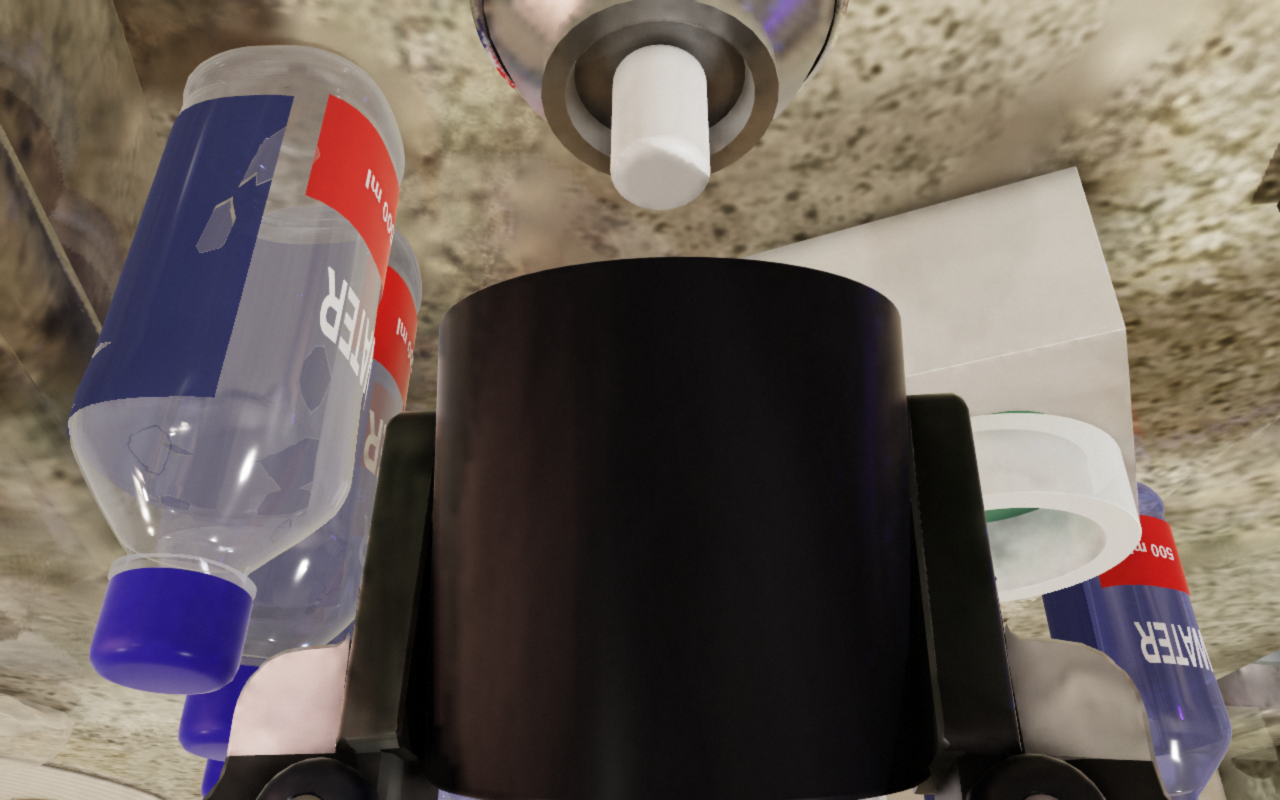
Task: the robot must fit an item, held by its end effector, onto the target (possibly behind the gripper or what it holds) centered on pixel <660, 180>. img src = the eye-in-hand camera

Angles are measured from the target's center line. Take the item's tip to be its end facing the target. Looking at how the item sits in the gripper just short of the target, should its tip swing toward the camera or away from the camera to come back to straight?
Its tip should swing 19° away from the camera.
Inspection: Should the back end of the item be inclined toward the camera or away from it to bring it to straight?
The back end should be inclined 19° toward the camera.
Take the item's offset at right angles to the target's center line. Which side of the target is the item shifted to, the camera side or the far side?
The far side, 5.3 mm.
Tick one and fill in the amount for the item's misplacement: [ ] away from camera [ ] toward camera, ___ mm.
Away from camera, 5.3 mm
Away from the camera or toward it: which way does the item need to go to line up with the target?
toward
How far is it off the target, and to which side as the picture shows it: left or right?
0.8 mm to the right
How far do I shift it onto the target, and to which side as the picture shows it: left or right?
0.8 mm to the left
